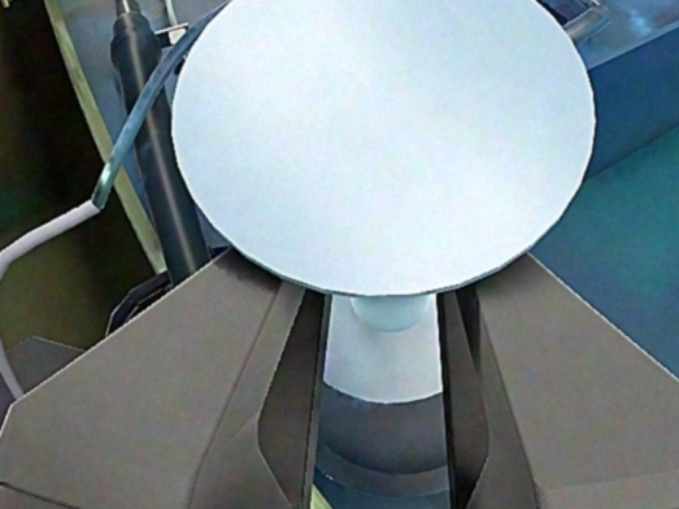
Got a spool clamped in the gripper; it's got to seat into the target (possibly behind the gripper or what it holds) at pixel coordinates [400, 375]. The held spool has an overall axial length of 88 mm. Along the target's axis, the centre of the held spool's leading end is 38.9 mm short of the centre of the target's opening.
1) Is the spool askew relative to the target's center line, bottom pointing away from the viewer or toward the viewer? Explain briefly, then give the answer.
If it were straight, the spool would be seen about 22° from end-on
It's seen about 17° from end-on
Its back end leans 22 - 17 = 5° toward the viewer, so its bottom points away from the viewer
Answer: away
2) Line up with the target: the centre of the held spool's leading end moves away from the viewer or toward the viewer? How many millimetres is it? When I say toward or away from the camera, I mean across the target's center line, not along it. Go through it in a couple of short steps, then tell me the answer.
Bottom at (390, 297), target at (400, 375)
Gap along the axis ≈ 38.9 mm
Pushed straight in, it lands at (390, 341)
Its miss has a component of 32.9 px away from the viewer
Scale that way ≈ 3.0 px/mm
Offset = 32.9 / 3.0 = 11.0 mm
Answer: toward, 11.0 mm
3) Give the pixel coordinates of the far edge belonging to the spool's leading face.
(394, 201)
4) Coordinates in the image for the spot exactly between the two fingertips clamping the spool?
(386, 179)
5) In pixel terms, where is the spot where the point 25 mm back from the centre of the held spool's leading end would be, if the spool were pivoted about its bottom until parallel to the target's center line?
(391, 255)
